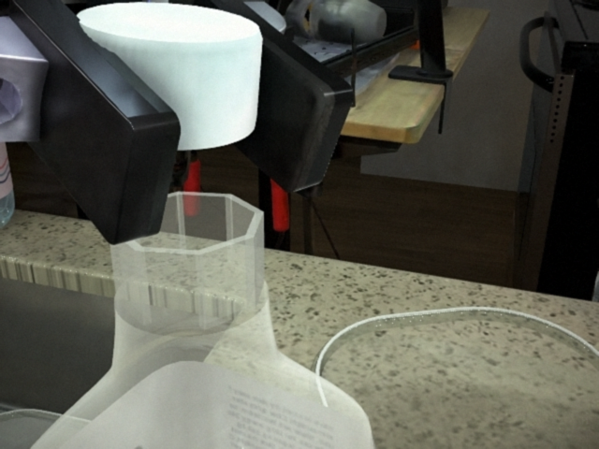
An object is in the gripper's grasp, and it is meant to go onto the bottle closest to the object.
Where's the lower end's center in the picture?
(168, 118)
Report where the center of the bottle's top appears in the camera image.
(188, 220)
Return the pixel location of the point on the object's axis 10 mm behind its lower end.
(169, 60)
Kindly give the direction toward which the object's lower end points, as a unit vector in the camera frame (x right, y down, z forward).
[-0.10, 0.88, 0.46]
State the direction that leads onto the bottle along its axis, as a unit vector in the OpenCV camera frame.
[-0.01, 0.90, 0.43]
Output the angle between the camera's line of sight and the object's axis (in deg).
71°
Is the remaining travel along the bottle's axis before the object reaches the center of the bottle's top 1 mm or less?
No
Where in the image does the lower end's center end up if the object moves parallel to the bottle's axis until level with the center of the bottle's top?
(173, 185)
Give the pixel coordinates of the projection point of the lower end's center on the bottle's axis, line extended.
(183, 145)
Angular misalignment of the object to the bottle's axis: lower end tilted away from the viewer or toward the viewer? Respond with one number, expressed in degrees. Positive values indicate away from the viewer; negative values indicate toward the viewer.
3
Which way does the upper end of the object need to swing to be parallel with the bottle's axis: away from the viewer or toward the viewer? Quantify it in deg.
Away, 3°
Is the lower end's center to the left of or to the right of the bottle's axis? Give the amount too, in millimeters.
Left, 2.0 mm
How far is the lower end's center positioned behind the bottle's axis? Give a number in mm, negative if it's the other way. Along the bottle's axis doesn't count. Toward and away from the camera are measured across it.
15.3
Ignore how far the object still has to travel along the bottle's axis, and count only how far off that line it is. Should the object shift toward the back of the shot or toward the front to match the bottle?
Toward the front
